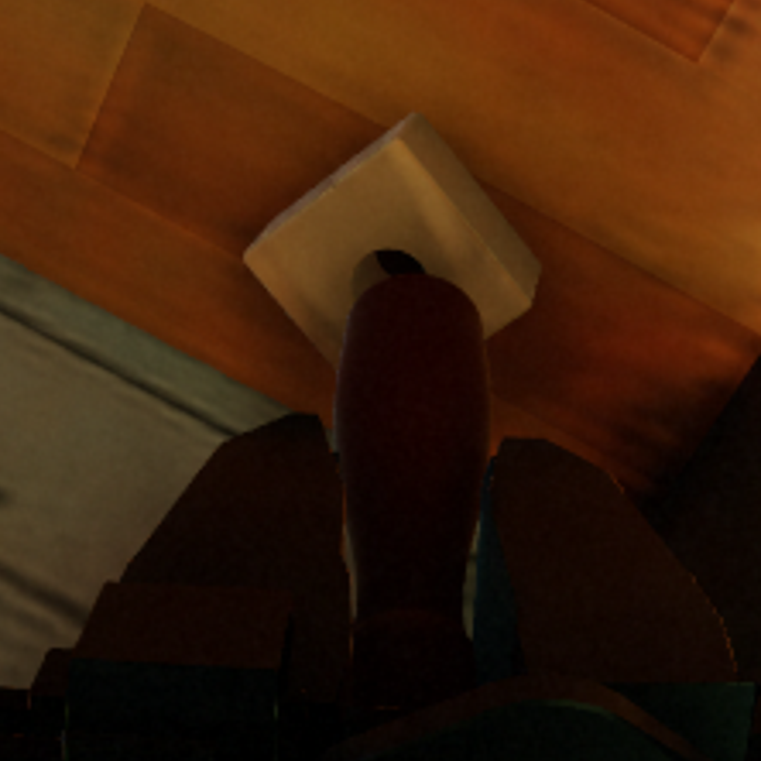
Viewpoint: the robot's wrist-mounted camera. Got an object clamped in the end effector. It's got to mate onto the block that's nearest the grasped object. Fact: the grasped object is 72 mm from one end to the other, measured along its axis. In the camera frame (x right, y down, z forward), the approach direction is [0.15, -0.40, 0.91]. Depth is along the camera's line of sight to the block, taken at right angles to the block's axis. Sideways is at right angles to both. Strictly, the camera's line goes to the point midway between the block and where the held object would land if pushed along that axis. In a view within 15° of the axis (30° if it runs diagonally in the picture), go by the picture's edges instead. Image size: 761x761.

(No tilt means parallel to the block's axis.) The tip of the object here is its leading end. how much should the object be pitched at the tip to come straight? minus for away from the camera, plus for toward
-7°
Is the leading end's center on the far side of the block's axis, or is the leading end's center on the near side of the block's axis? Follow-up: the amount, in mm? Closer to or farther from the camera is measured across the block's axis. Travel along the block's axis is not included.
near side, 3.2 mm
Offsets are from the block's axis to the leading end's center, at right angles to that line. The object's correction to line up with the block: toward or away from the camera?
Away
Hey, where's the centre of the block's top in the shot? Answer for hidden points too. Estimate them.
(383, 281)
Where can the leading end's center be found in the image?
(414, 328)
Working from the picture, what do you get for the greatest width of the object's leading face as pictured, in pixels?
137 px
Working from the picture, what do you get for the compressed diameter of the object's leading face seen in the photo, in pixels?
112 px
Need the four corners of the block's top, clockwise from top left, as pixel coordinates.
(237, 257), (397, 135), (534, 307), (372, 417)
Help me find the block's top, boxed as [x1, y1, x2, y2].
[237, 135, 534, 417]
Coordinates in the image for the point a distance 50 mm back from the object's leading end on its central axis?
(409, 622)
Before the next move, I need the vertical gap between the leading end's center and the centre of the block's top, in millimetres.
16.2 mm
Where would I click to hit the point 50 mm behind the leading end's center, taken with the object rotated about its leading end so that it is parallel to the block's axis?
(322, 531)
